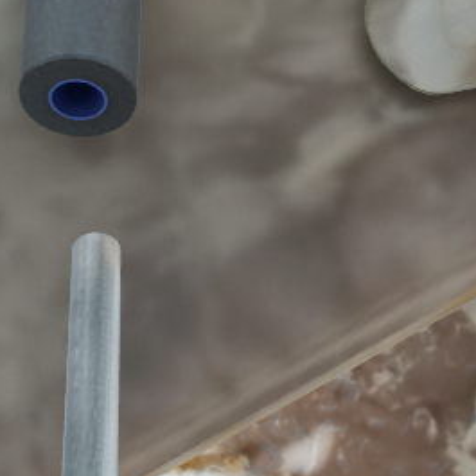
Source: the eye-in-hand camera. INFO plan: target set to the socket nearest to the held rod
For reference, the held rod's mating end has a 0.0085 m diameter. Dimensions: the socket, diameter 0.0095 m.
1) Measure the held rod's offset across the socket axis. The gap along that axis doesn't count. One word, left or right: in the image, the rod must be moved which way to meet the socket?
left

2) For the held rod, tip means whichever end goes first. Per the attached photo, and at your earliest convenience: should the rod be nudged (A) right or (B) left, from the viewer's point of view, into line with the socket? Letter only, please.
B

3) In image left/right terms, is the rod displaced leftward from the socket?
No

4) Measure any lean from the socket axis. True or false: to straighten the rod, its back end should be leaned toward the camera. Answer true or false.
false

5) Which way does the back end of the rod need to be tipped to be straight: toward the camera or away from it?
The back end needs to be tipped away from the camera.
